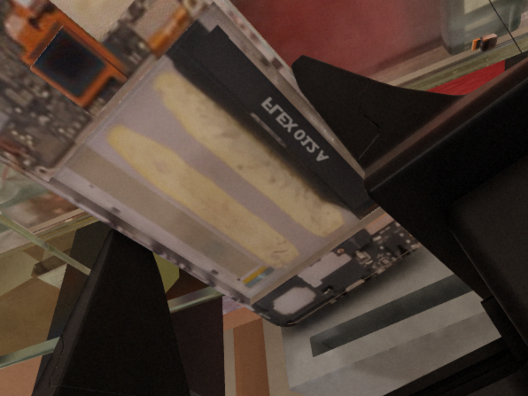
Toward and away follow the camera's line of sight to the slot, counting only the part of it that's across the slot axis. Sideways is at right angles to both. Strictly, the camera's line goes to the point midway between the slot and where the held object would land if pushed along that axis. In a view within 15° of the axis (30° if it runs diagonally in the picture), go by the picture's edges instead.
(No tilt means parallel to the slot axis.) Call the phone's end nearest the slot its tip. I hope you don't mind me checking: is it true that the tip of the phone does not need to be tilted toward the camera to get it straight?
Yes

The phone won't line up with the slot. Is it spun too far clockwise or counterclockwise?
It's spun 4.8° too far counterclockwise.

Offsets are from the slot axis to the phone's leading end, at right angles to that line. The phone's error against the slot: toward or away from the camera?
Away
